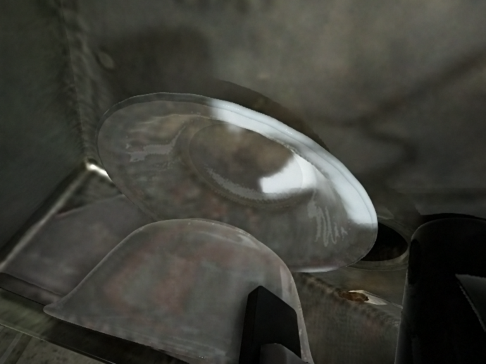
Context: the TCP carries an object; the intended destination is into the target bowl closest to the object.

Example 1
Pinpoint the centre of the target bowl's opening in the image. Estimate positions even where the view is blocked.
(224, 213)
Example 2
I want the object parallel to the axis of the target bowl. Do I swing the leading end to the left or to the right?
right
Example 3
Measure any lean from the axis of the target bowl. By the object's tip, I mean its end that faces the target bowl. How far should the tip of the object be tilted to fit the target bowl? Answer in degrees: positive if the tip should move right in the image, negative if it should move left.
+6.5°
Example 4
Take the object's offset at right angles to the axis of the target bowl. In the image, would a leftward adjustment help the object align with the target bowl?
Yes
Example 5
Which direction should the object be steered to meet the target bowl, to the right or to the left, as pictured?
It should be steered to the left.
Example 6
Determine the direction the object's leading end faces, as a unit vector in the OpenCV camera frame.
[0.22, -0.82, 0.53]
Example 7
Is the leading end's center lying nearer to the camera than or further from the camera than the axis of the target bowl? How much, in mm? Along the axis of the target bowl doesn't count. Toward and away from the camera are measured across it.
further, 11.5 mm
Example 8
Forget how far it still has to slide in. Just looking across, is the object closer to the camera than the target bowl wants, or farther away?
farther away
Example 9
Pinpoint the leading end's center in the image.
(218, 238)
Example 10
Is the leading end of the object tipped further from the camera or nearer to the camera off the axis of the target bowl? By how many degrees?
nearer, 1.0 degrees
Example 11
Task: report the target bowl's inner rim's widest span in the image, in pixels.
277 px
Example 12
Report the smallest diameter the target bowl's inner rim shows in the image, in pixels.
129 px
